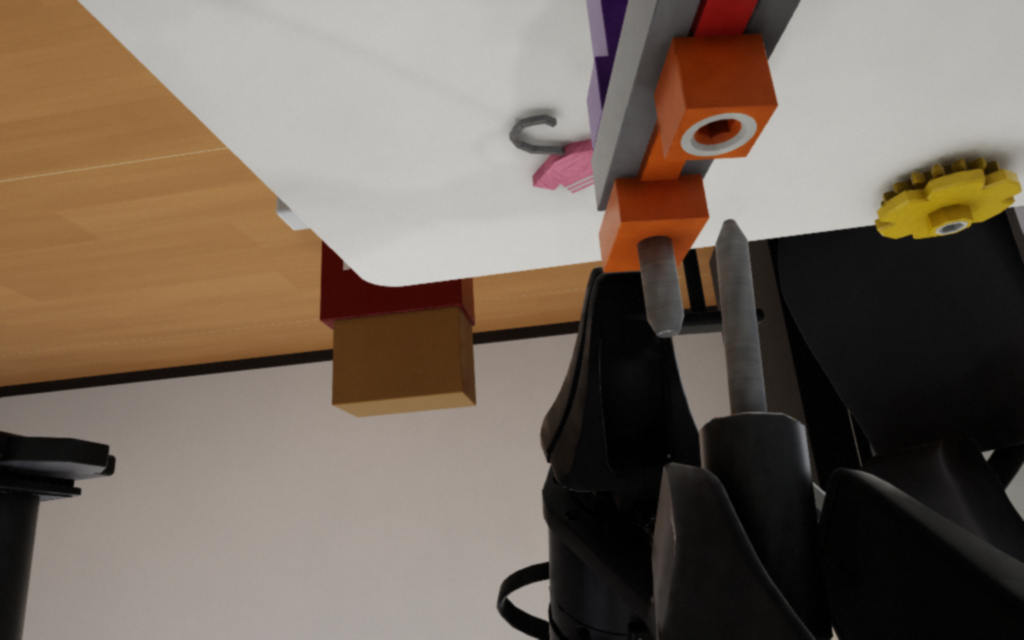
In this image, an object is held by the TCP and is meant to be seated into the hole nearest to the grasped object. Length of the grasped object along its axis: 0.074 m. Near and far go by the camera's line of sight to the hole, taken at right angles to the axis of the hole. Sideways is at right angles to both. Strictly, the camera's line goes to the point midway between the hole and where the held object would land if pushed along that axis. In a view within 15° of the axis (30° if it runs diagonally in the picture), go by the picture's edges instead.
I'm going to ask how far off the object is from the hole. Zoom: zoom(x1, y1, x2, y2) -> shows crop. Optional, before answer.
zoom(550, 70, 860, 380)
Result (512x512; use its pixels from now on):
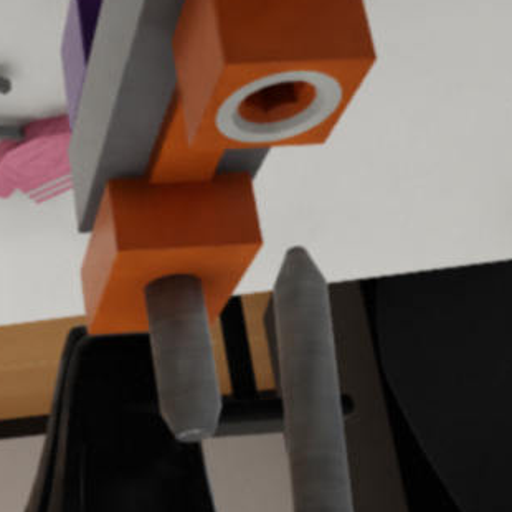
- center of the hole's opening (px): (277, 108)
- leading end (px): (295, 249)
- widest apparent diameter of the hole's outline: 87 px
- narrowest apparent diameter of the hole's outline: 43 px
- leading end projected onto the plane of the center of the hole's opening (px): (269, 111)
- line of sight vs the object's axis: 60°
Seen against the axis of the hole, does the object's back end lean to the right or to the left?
left
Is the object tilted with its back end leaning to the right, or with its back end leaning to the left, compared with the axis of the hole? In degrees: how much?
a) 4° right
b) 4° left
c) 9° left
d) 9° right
b
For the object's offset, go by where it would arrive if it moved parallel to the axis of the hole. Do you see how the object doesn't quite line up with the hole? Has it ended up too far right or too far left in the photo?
It's ended up too far left.
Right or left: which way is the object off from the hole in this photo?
It's off to the left.
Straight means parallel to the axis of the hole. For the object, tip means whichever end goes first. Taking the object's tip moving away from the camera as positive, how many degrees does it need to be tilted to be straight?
-5°
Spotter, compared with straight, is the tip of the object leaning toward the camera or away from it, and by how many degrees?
Away from the camera, 5°
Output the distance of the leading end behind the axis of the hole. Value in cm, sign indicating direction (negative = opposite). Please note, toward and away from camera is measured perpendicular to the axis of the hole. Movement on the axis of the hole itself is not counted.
0.03
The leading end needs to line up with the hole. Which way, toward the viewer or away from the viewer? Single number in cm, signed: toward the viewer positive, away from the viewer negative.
0.03
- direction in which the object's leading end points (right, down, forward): [0.03, -0.93, 0.38]
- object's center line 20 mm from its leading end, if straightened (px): (326, 408)
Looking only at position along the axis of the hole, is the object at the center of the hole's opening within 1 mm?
no
